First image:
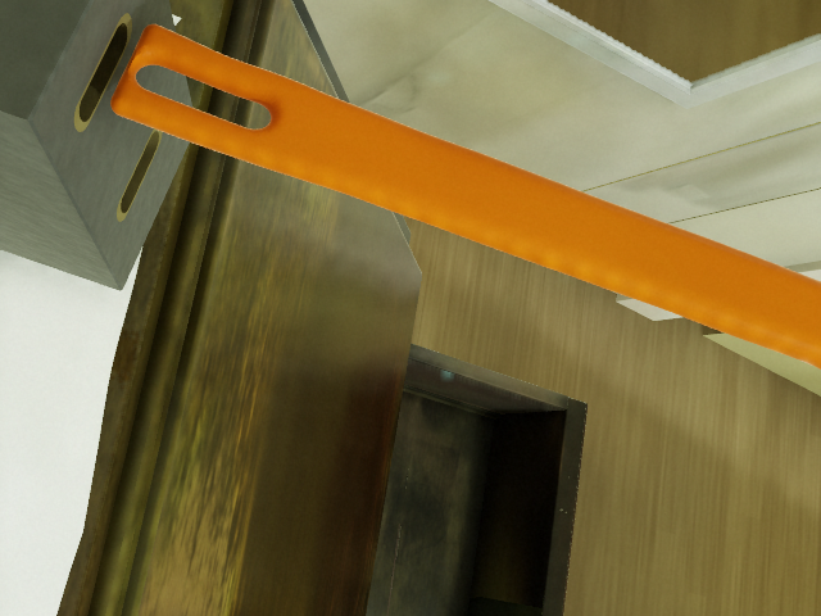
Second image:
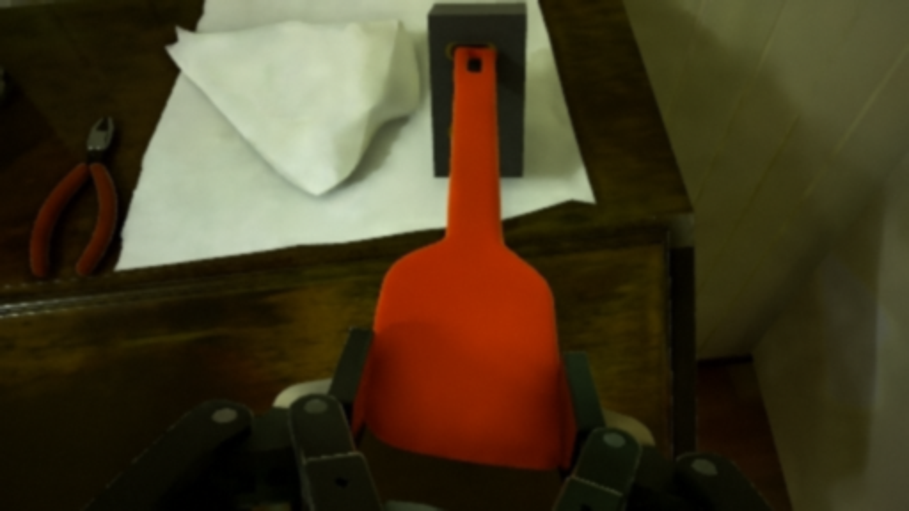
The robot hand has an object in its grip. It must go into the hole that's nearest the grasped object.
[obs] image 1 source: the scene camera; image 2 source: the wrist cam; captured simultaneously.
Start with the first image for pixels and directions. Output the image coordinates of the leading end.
(126, 66)

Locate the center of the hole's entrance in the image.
(104, 72)

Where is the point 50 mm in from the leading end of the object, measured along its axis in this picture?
(352, 153)

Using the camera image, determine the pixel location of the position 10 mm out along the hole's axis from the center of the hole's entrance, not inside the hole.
(149, 87)

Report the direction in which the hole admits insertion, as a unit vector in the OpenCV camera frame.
[-0.95, -0.32, 0.01]

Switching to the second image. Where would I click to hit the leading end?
(475, 52)

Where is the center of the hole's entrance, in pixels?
(471, 51)

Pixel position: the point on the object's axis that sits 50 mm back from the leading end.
(475, 94)

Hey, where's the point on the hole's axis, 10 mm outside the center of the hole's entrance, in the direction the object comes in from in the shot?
(469, 56)

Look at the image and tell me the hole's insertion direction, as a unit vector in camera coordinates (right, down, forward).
[0.08, -0.49, 0.87]

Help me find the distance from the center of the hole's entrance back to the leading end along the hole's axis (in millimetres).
3.8 mm

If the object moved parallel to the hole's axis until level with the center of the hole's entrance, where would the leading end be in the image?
(476, 50)

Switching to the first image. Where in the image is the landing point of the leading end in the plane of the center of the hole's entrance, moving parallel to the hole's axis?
(109, 60)

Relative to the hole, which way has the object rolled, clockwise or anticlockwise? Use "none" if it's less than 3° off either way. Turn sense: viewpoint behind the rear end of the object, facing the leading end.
clockwise

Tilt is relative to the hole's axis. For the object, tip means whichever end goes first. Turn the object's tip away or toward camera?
away

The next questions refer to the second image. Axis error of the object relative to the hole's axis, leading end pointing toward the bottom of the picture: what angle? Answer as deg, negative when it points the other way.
-10

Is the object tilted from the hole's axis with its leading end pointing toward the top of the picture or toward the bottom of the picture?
up
